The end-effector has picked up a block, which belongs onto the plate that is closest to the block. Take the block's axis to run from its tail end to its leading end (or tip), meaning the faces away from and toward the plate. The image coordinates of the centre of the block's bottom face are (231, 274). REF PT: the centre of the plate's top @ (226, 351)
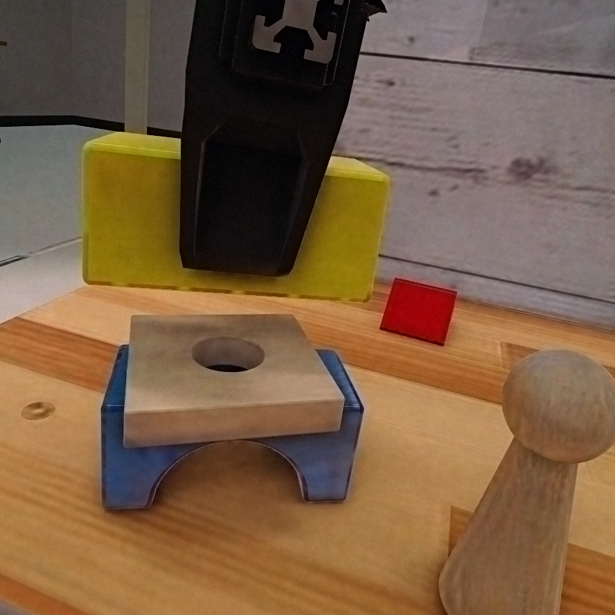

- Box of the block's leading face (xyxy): [80, 247, 371, 306]
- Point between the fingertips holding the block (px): (239, 242)
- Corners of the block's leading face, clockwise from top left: (109, 247), (343, 266), (371, 306), (80, 286)
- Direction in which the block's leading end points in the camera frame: [-0.12, 0.95, 0.30]
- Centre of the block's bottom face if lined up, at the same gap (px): (232, 281)
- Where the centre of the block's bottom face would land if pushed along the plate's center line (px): (226, 343)
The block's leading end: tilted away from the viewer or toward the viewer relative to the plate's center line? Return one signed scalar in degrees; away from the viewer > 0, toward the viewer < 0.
-1.2
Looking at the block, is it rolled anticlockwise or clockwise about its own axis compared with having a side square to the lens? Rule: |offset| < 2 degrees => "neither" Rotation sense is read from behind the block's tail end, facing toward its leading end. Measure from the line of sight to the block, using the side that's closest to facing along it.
Anticlockwise
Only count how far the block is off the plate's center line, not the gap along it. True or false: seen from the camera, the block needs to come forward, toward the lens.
True
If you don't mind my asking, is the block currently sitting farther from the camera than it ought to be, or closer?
farther
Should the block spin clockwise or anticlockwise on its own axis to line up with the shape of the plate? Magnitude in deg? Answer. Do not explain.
Anticlockwise, 8.0 degrees
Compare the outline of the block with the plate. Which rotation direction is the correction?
Counterclockwise
